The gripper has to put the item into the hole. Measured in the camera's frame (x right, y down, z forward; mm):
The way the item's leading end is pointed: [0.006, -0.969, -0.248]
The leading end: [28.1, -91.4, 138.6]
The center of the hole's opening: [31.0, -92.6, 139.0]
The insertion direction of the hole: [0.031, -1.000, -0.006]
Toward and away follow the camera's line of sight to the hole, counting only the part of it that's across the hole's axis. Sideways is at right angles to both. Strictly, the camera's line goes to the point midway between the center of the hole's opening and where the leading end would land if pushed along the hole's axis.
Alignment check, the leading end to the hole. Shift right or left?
right
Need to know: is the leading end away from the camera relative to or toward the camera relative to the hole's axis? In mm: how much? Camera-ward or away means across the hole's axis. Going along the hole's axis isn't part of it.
1 mm toward
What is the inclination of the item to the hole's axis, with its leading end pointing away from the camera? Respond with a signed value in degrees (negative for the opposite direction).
-14.0
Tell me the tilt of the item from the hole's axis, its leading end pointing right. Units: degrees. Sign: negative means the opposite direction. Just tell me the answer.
+1.2
